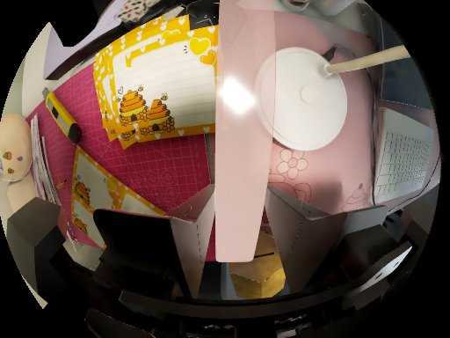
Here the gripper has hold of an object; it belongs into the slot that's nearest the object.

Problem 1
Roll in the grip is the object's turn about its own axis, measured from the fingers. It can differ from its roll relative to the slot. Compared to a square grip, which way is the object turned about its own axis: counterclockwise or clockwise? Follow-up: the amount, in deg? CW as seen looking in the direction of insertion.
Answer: 1° counterclockwise
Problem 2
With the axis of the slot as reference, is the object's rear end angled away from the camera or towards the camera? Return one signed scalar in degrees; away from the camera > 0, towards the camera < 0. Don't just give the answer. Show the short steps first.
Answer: If it were straight, the object would be seen about 38° from end-on
It's seen about 37° from end-on
Its rear end leans 38 - 37 = 1° towards the camera, so its leading end points away from the camera
=> -1
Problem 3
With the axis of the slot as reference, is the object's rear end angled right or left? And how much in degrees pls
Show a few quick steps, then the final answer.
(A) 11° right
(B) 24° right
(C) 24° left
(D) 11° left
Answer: Leading end at [234, 261]
50 mm back along its center line: [238, 222]
If it were straight, that would be at [225, 222]
The difference has a component of 12.9 px right
At about 1.32 px/mm, that's 12.9 / 1.32 = 9.8 mm
Its rear end leans asin(9.8 / 50) = 11° that way, so its leading end points left
=> A
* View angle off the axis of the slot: 38°
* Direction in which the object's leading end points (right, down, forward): [-0.02, 0.94, 0.35]
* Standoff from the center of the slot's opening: 3.0 mm
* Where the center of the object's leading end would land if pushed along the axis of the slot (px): [234, 263]
